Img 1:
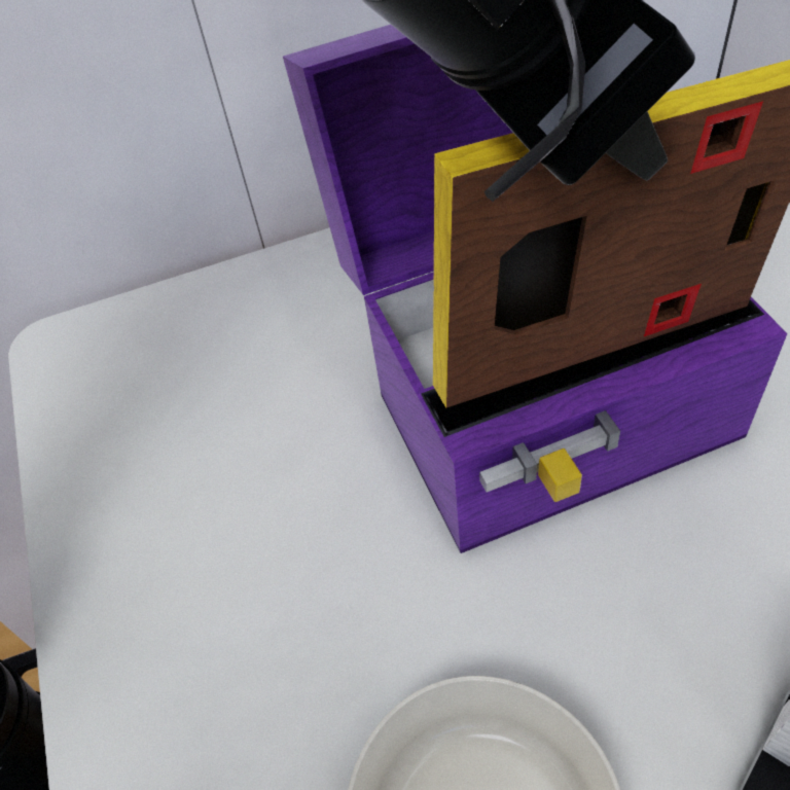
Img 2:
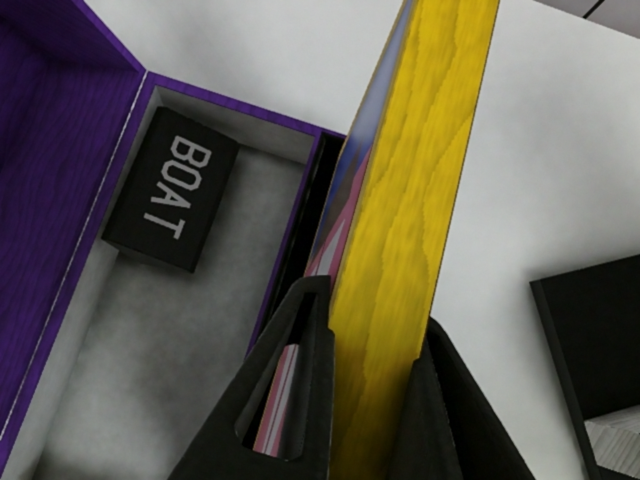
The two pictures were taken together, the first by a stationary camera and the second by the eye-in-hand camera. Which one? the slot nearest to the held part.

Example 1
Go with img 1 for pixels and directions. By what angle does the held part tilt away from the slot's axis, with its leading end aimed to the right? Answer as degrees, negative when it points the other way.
-3.3
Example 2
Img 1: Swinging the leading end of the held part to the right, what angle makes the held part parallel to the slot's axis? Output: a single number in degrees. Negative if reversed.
3.3
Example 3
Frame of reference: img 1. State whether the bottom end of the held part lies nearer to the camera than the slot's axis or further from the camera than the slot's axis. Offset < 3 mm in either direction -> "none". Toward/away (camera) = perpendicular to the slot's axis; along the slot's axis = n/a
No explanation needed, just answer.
Nearer
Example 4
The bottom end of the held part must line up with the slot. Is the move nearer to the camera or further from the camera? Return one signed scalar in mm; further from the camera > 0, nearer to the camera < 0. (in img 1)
5
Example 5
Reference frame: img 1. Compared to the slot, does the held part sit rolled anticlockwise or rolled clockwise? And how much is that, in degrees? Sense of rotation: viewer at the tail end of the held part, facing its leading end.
Anticlockwise, 0.5°
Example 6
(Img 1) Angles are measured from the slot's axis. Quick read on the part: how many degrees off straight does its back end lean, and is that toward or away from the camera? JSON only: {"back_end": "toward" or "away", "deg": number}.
{"back_end": "away", "deg": 2.2}
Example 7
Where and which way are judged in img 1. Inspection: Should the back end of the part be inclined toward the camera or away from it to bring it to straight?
The back end should be inclined 2.2° toward the camera.
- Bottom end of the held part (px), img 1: (595, 344)
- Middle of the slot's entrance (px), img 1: (594, 352)
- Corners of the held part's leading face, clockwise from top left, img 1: (432, 384), (728, 287), (747, 306), (446, 408)
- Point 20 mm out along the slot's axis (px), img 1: (597, 326)
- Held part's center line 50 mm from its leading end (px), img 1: (612, 269)
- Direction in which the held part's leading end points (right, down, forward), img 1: [0.03, 0.64, 0.77]
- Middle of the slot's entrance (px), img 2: (292, 344)
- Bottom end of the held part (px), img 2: (302, 355)
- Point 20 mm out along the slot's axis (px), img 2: (295, 343)
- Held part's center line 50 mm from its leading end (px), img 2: (319, 345)
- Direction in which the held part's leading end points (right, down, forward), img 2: [-0.13, 0.25, 0.96]
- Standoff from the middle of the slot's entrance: 12 mm
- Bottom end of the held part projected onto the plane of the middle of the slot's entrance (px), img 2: (299, 355)
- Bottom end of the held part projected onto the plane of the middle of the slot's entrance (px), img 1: (593, 360)
